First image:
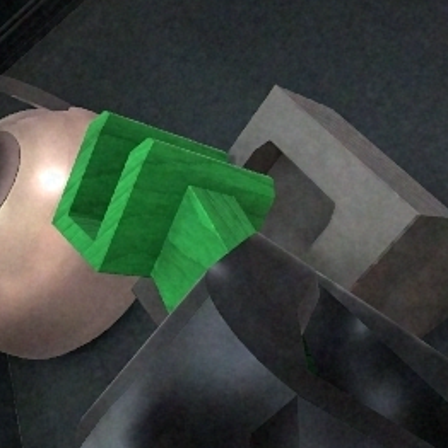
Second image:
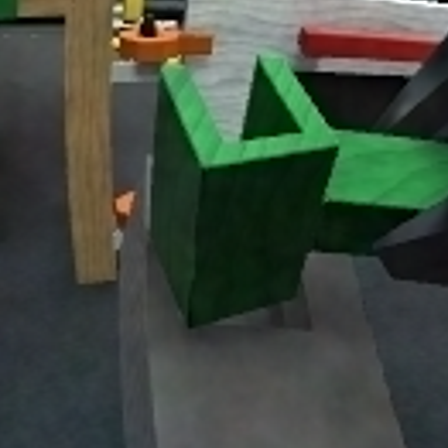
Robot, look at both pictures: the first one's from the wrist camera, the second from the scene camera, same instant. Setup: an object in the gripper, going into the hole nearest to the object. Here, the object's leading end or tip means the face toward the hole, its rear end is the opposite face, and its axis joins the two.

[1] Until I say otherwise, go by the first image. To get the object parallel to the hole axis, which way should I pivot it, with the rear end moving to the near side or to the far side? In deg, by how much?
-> 8 degrees to the near side
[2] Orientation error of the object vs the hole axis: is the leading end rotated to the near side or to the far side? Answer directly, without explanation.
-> near side
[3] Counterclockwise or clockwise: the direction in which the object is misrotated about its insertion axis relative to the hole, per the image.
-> counterclockwise
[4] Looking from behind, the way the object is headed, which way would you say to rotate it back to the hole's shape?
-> Clockwise.
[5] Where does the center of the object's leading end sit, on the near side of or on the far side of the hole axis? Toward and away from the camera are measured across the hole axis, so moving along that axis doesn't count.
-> far side
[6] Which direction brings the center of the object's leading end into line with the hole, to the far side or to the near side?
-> near side
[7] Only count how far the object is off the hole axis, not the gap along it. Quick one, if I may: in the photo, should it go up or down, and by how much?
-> Down, 1 mm
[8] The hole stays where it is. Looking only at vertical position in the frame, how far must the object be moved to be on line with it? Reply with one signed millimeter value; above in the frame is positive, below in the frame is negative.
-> -1 mm
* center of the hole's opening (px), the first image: [262, 221]
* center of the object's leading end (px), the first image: [229, 216]
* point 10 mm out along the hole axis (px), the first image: [239, 220]
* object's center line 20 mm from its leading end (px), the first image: [170, 203]
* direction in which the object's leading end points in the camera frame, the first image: [0.67, 0.16, 0.72]
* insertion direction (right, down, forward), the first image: [0.57, 0.03, 0.82]
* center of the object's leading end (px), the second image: [217, 259]
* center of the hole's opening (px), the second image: [239, 259]
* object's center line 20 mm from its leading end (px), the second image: [227, 187]
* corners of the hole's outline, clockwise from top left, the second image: [173, 192], [289, 211], [313, 331], [179, 320]
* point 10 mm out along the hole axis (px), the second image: [253, 228]
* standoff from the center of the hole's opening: 4 mm
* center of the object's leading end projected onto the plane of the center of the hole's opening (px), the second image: [212, 271]
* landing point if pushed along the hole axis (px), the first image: [237, 216]
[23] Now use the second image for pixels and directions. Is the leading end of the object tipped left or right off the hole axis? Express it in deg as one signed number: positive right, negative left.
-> 10
